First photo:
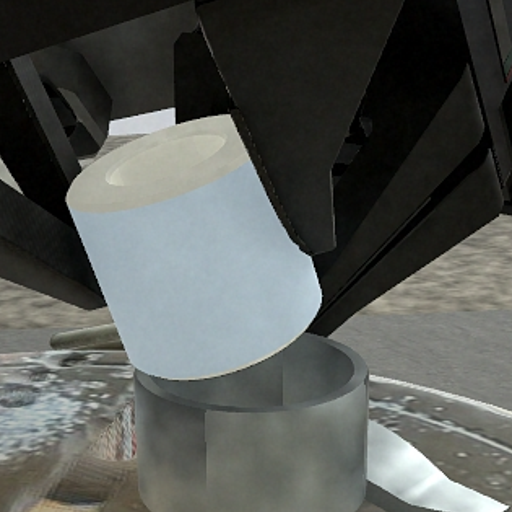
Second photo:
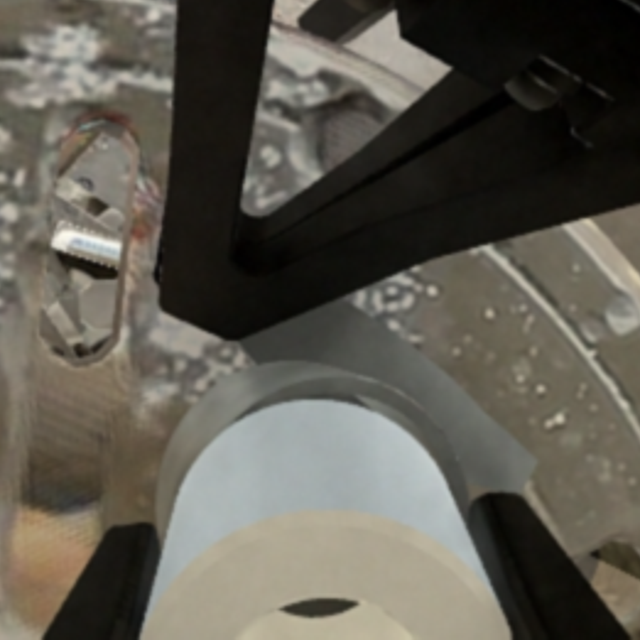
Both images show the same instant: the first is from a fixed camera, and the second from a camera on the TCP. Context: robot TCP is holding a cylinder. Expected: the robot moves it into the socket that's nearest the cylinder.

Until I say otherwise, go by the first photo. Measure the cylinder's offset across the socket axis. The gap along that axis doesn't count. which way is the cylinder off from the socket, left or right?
left
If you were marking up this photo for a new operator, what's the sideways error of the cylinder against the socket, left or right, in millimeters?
Left, 4.1 mm
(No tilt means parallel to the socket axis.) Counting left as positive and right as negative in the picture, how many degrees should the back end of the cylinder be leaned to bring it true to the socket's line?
-16°
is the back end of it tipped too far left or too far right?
left
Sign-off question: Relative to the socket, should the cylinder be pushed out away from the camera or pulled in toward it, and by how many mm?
In toward the camera, 2.3 mm
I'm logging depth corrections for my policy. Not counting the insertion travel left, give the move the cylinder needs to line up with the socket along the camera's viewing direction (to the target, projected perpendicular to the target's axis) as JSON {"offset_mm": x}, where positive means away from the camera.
{"offset_mm": -2.3}
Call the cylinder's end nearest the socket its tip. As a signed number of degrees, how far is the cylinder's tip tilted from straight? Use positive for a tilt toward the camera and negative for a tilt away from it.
-8°
